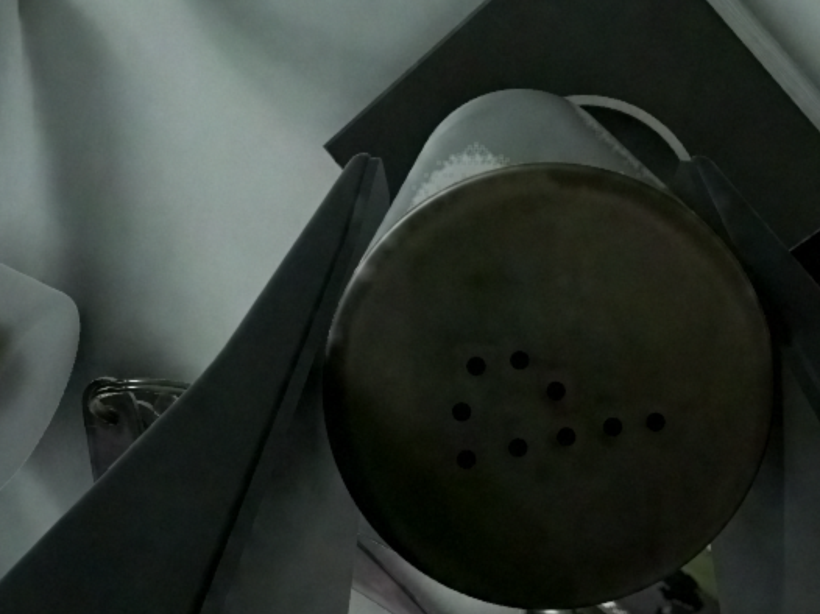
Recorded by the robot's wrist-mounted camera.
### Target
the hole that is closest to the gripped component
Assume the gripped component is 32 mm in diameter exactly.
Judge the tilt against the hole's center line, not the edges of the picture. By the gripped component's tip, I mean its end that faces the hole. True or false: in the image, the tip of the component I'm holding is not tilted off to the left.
False
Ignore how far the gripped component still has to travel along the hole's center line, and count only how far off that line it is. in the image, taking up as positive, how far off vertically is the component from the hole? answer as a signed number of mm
+4.7 mm
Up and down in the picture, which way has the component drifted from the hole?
Up
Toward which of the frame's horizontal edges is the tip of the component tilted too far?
Toward the bottom edge
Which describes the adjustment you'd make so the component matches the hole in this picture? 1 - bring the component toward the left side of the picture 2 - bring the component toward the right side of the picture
2
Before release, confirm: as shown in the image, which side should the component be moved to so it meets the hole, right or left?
Right
